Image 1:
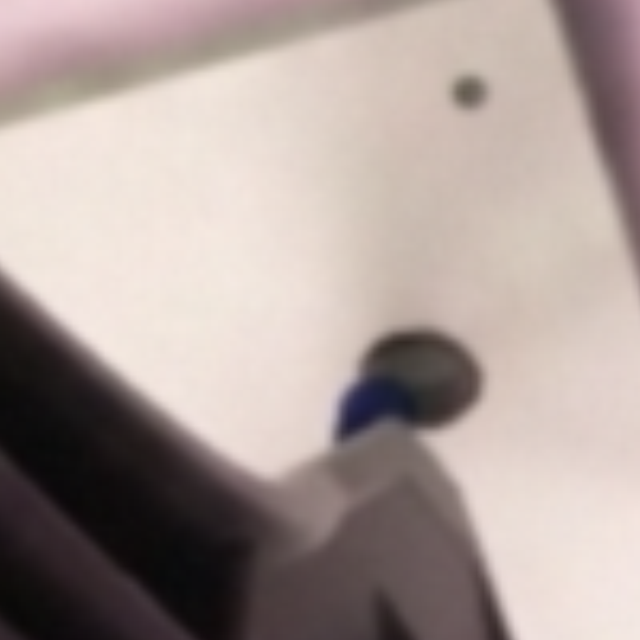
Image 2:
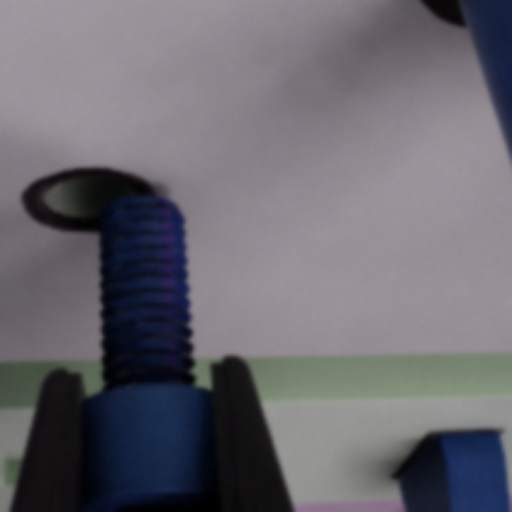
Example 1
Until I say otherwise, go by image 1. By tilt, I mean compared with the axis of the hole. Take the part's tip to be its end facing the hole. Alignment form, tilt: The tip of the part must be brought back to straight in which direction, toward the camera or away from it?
The tip must be brought back 3° toward the camera.
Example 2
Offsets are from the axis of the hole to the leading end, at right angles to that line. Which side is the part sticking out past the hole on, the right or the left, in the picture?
left
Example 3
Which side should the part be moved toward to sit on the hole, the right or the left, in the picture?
right
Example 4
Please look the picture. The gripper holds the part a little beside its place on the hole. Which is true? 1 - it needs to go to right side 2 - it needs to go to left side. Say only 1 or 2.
1
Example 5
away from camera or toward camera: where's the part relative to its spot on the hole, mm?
away from camera, 2.7 mm
